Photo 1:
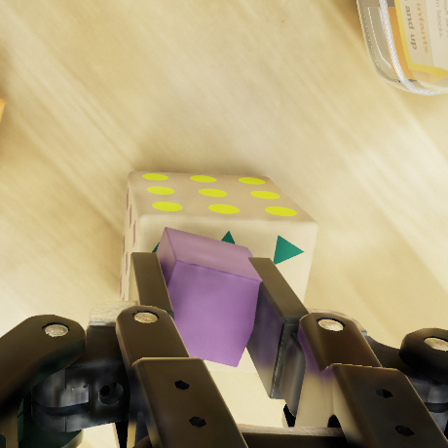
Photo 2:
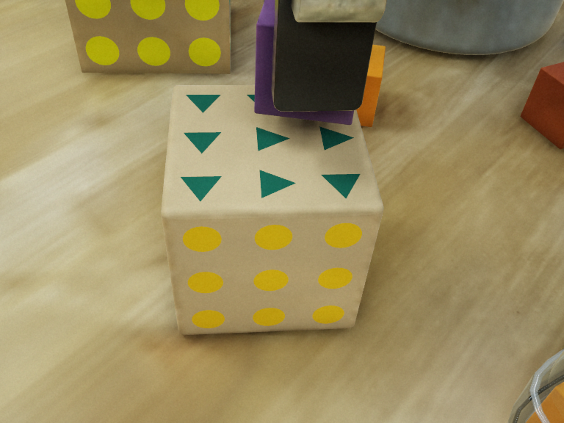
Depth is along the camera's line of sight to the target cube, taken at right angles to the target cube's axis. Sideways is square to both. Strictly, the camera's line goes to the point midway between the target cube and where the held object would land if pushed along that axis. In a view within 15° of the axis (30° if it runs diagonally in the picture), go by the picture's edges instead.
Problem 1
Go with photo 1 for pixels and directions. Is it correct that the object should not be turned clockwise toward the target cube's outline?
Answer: Yes
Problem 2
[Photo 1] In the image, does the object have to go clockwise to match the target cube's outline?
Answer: No.
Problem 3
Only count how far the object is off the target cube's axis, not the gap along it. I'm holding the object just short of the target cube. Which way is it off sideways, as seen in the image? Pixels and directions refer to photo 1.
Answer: Left.
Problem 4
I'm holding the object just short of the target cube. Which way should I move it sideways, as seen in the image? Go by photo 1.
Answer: Right.
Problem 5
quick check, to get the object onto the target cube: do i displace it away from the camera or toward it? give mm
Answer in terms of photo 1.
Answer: away from the camera, 14.9 mm
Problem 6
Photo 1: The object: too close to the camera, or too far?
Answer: Too close
